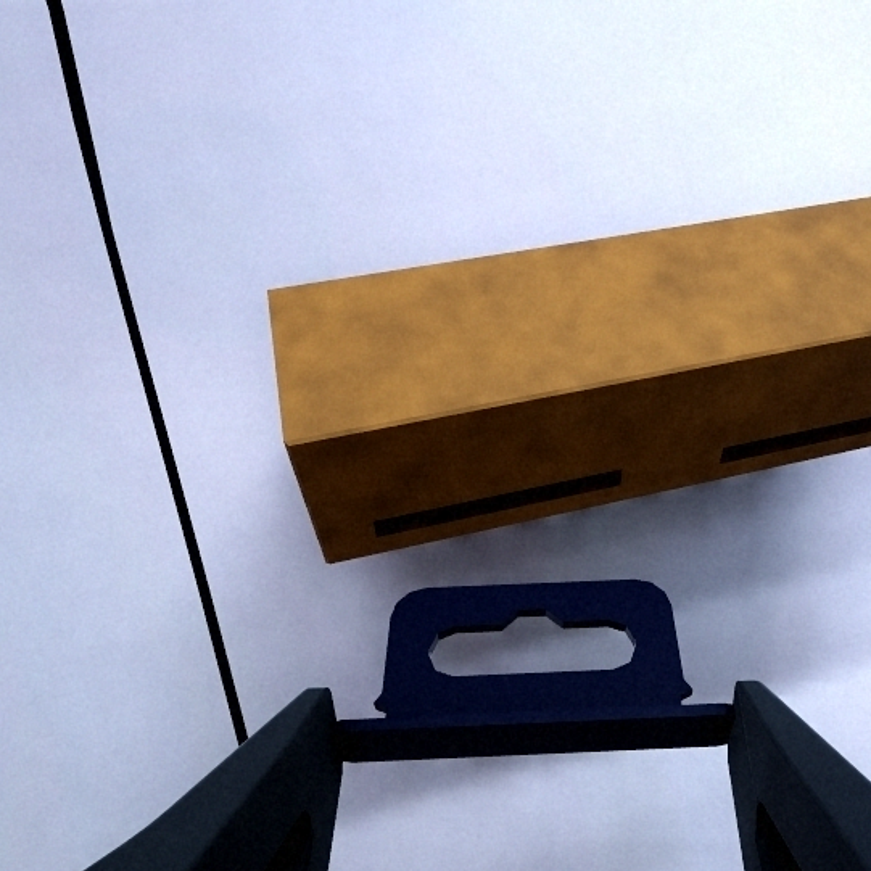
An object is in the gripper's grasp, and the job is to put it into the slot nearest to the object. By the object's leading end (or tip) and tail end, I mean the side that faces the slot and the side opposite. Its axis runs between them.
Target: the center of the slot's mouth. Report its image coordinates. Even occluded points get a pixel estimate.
[501, 502]

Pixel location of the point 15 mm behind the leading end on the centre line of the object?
[533, 676]

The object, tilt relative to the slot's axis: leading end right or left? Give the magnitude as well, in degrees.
13° right

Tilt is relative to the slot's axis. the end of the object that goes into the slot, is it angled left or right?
right

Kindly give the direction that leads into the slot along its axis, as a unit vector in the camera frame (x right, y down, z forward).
[-0.27, -0.75, 0.60]

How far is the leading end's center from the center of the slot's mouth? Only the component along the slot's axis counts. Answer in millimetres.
21.8 mm

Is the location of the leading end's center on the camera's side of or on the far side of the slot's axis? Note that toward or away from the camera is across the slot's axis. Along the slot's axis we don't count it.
camera's side

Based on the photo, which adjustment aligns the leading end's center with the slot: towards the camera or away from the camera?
away

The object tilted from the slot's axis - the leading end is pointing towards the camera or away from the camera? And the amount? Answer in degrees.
7° away

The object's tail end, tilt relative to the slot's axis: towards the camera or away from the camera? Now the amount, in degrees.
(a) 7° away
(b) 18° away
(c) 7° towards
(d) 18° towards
c

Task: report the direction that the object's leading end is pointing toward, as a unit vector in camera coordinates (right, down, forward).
[-0.04, -0.72, 0.69]

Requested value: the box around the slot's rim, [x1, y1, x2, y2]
[372, 469, 622, 537]

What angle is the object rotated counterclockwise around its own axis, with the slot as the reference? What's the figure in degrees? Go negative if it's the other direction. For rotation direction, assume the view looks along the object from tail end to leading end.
1

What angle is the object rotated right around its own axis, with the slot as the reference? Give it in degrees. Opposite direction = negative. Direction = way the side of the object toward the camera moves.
-1

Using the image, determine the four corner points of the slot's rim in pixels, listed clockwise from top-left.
[372, 521], [622, 469], [620, 485], [376, 537]

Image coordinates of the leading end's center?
[530, 586]

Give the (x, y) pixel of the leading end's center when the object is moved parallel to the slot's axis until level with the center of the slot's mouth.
[497, 476]
